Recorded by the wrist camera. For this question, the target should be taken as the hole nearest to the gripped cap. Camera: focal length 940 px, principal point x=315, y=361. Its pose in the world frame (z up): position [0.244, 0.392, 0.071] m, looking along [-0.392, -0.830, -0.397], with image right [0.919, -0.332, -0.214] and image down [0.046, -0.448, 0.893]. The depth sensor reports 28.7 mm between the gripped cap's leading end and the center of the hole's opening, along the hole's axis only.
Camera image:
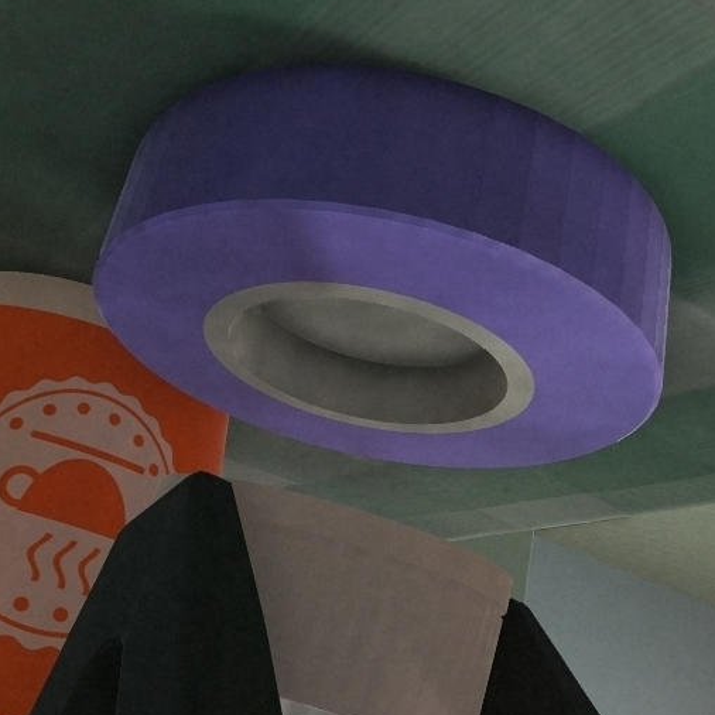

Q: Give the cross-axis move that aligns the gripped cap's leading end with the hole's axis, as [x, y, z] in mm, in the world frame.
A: [-8.1, -19.2, 0.0]

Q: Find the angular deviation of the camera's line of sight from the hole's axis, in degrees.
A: 66°

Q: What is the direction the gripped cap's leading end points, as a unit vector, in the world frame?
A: [0.09, 0.06, -0.99]

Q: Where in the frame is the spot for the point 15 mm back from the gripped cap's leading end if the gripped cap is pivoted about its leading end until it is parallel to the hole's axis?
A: x=300, y=682

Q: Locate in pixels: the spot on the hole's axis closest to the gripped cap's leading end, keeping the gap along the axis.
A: x=320, y=573

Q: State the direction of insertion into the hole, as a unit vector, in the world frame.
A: [0.00, 0.00, -1.00]

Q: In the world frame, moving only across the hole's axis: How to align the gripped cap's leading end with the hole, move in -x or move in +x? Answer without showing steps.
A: -x

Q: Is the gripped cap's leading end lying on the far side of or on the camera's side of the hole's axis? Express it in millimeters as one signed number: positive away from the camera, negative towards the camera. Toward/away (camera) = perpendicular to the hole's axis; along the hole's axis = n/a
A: -21

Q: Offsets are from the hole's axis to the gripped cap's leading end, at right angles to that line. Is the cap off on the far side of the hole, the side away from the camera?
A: No

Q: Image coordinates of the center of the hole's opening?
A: x=364, y=368

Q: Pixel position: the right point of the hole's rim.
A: x=504, y=397

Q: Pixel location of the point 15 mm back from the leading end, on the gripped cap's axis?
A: x=291, y=680

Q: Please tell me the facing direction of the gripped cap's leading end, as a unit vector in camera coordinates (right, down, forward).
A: [0.27, -0.91, 0.31]

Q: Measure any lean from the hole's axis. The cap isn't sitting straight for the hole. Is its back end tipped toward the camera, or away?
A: Away

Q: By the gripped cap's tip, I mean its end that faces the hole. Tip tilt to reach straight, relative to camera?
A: 5° away from the camera.

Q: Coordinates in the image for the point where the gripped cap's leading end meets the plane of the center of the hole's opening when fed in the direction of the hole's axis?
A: x=382, y=298

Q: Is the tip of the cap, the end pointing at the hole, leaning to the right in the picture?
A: Yes

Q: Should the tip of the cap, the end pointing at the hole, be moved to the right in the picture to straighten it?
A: No
